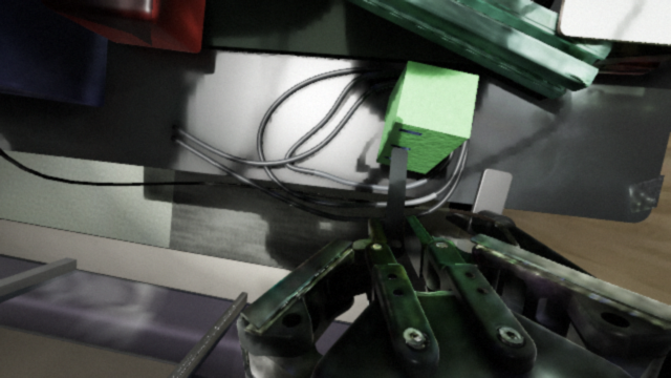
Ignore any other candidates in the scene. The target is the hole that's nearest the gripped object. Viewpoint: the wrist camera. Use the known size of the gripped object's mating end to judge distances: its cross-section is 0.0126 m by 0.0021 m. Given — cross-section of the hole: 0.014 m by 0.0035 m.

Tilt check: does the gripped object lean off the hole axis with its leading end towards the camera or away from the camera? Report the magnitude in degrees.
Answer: away, 8°
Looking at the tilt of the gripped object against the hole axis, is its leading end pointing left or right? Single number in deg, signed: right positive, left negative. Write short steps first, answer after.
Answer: Leading end at [400, 148]
50 mm back along its center line: [394, 211]
If it were straight, that would be at [386, 212]
The difference has a component of 6.7 px right
At about 1.46 px/mm, that's 6.7 / 1.46 = 4.6 mm
Its back end leans asin(4.6 / 50) = 5° that way, so its leading end points left
So: -5
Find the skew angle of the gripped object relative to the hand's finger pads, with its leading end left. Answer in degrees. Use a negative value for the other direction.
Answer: -11
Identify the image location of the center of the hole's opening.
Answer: [400, 147]
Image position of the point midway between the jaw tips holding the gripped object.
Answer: [390, 229]
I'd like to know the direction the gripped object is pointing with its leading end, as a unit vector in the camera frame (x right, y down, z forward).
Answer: [0.17, -0.92, 0.36]
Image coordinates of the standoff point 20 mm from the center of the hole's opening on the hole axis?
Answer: [395, 171]
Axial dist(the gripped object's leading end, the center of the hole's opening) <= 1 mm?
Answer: yes
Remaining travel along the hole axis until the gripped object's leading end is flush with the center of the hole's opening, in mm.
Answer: 0.9 mm
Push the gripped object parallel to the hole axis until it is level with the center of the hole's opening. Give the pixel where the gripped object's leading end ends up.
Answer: [400, 147]
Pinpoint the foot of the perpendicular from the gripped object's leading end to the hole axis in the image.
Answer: [400, 148]
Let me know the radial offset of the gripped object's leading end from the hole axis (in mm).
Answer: 0.5 mm
